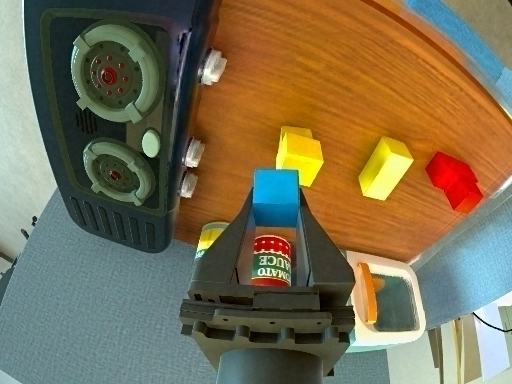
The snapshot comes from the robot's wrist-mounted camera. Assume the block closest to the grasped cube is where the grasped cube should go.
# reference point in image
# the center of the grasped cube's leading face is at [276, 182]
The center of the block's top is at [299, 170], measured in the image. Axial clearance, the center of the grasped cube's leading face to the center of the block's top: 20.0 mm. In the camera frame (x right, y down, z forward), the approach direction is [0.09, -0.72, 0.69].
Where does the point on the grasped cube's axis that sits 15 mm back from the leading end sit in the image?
[276, 198]
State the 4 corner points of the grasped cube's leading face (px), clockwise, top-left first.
[255, 167], [298, 169], [295, 194], [256, 193]
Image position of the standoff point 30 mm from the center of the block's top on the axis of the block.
[300, 198]
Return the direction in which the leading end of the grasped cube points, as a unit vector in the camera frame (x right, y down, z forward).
[0.08, -0.79, 0.61]
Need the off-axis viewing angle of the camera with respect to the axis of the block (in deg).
41
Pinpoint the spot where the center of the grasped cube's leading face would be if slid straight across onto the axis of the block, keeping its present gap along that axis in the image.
[300, 188]
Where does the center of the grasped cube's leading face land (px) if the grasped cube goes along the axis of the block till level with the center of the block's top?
[277, 164]
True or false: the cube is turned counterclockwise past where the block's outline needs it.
True
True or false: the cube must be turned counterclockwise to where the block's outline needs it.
False
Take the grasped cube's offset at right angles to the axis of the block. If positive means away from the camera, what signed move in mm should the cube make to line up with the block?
+7 mm
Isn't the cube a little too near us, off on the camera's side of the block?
Yes
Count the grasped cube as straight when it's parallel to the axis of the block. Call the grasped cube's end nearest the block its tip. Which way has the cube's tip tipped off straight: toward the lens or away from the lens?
Toward the lens, by 6°.
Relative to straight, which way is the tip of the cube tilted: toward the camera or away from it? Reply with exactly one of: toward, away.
toward
